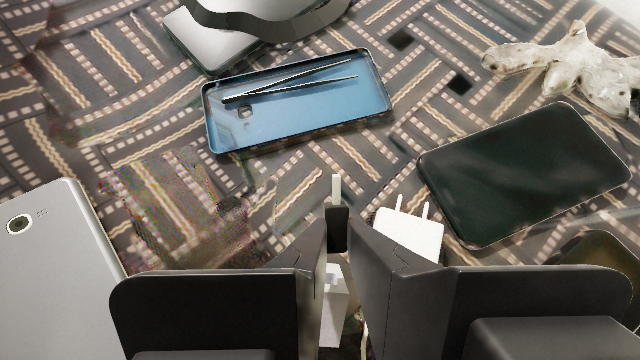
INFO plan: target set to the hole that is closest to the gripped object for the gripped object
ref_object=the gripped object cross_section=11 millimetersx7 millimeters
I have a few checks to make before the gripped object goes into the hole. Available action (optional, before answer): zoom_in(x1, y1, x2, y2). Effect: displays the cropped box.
zoom_in(200, 140, 420, 360)
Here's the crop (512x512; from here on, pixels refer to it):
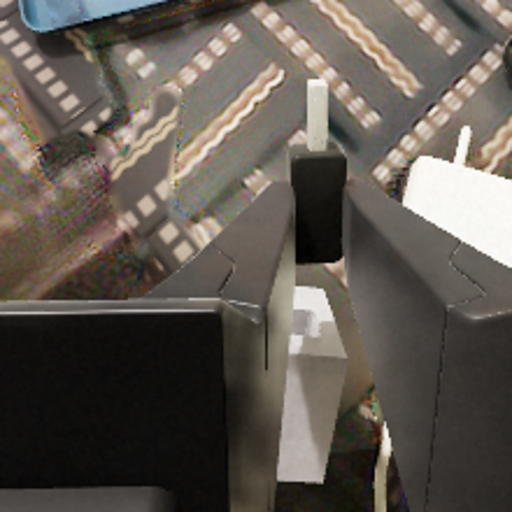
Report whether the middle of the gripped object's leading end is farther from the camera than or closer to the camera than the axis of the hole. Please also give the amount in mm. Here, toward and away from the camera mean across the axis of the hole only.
Closer, 9 mm
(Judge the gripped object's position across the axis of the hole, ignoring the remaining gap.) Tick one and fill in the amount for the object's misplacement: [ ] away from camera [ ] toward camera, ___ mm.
Toward camera, 9 mm
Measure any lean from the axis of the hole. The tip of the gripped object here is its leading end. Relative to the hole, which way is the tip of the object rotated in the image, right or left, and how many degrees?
Right, 8.6 degrees
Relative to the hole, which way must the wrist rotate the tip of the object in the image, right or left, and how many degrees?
Left, 8.6 degrees
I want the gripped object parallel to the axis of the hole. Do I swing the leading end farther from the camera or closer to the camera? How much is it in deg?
Closer, 8.8°
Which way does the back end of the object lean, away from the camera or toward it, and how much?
Toward the camera, 8.8 degrees.
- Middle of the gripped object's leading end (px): (315, 255)
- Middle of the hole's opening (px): (288, 320)
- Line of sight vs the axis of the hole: 58.7°
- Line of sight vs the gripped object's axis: 56.7°
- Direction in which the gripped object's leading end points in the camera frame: [0.00, 0.96, 0.28]
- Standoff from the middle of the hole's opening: 21 mm
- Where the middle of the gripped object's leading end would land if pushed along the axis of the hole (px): (297, 346)
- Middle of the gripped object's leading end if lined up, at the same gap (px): (304, 236)
